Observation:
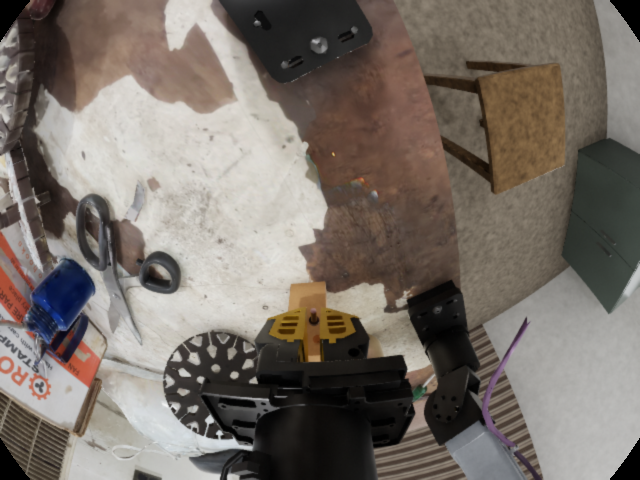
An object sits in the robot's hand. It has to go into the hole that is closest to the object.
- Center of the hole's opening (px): (317, 338)
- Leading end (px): (314, 321)
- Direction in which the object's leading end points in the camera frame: [0.02, 0.69, 0.72]
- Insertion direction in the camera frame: [0.10, 0.80, 0.59]
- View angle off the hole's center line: 33°
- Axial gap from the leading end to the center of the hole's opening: 30.5 mm
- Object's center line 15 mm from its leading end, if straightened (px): (311, 309)
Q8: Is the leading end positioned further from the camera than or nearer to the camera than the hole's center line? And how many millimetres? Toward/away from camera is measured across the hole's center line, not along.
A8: Nearer, 2.6 mm
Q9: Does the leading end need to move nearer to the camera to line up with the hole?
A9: No
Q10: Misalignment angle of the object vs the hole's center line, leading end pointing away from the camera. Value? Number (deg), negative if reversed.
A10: 11
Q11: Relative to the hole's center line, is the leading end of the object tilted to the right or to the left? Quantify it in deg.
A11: Left, 2°
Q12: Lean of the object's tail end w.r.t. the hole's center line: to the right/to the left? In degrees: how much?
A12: Right, 2°
